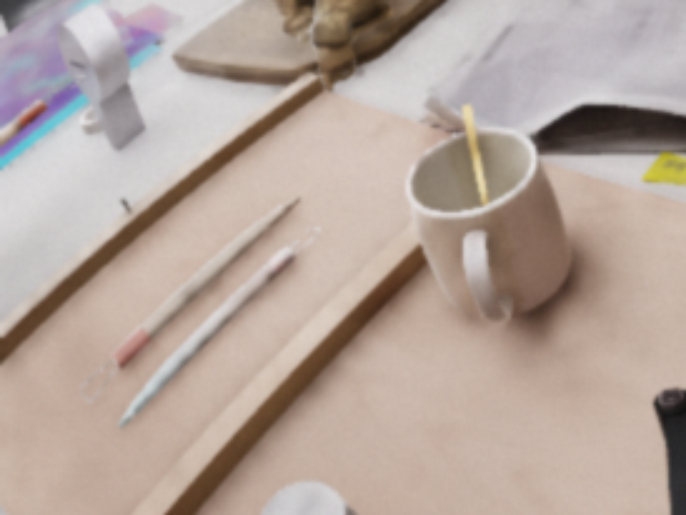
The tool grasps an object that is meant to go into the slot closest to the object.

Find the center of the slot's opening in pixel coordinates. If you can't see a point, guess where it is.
(78, 65)
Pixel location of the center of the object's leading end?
(79, 76)
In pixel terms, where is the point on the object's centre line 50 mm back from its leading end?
(42, 105)
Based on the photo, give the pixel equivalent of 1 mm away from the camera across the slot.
0.3
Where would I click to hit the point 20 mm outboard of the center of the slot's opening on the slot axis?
(62, 76)
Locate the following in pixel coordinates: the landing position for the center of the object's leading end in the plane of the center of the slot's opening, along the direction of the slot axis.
(81, 74)
